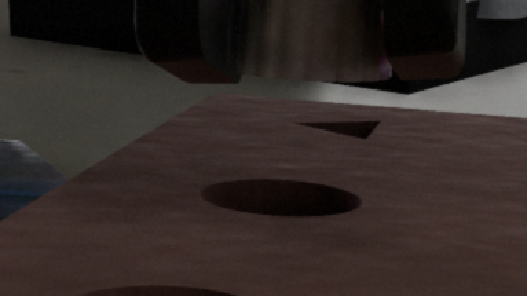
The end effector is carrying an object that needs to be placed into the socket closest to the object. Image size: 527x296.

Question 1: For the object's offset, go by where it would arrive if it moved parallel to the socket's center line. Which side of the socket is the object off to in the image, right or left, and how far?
Right, 3 mm
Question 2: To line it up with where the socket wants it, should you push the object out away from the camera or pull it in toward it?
Push out
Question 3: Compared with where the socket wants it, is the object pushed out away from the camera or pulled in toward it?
Pulled in
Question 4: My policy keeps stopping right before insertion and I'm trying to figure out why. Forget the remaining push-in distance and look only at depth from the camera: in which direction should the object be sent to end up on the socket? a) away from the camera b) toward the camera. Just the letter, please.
a
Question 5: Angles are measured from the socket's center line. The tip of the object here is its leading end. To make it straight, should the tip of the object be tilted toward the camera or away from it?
The tip should be tilted 2° away from the camera.
